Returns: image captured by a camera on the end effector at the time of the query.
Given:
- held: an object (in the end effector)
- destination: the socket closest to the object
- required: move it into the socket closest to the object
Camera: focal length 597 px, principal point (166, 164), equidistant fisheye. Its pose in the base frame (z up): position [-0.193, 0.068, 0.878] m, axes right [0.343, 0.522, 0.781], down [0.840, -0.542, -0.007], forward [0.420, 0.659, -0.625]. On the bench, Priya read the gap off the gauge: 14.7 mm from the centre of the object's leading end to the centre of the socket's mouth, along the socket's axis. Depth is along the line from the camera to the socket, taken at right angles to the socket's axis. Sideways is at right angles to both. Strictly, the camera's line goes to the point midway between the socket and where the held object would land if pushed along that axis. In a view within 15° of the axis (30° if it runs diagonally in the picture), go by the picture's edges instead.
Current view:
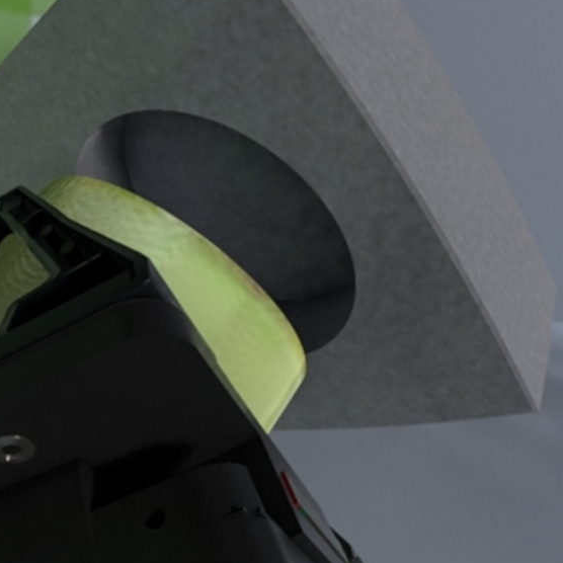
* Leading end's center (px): (165, 293)
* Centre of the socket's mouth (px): (202, 250)
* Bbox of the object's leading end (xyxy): [43, 174, 305, 388]
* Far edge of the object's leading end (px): (140, 325)
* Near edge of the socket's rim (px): (275, 154)
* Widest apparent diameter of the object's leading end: 320 px
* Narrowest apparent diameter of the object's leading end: 110 px
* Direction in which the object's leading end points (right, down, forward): [0.58, -0.66, 0.48]
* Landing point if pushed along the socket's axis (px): (193, 257)
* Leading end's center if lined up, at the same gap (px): (174, 287)
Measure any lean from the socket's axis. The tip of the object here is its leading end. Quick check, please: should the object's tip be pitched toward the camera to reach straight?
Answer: No
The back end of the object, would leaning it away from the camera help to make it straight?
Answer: No
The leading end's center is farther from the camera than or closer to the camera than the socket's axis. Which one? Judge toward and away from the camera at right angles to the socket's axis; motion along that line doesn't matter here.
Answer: Farther
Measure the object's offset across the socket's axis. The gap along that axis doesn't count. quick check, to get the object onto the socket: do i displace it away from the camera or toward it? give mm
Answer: toward the camera, 4.8 mm
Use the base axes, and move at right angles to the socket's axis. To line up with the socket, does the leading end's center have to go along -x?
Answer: Yes
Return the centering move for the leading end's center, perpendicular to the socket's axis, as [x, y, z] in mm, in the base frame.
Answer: [-2.8, 0.0, 4.0]
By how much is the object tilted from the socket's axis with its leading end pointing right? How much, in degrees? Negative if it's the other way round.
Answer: 0.1
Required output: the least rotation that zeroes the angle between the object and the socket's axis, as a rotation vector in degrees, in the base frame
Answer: [-9, 0, -9]
